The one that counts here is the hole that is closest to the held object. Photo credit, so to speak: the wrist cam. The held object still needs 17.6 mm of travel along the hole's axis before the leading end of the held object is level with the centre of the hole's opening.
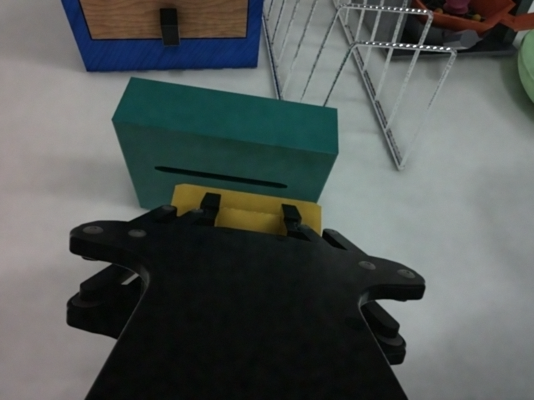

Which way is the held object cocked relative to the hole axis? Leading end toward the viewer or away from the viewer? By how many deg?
toward, 6°
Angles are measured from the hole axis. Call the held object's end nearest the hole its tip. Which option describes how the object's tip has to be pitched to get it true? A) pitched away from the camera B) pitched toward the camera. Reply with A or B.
A
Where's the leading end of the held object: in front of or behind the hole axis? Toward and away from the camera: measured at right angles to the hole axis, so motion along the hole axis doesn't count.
in front
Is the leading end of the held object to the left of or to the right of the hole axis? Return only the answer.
right
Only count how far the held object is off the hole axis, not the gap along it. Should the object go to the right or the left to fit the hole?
It should go to the left.
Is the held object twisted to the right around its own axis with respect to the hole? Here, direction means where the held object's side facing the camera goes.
yes
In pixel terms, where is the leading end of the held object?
[250, 195]
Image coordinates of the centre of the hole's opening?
[221, 177]
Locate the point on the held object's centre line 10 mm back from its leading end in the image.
[247, 213]
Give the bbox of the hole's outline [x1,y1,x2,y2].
[154, 165, 287, 189]
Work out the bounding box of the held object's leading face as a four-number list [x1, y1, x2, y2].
[176, 182, 321, 207]
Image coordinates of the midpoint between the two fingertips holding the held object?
[248, 218]
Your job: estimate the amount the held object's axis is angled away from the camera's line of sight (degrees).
62°
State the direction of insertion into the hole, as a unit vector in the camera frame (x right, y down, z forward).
[0.09, -0.83, 0.55]
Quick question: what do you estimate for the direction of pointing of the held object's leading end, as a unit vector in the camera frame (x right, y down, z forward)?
[0.09, -0.88, 0.46]
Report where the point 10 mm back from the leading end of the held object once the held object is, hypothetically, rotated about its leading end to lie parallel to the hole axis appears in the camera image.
[247, 212]
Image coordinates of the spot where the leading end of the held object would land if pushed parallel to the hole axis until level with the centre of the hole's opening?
[253, 166]
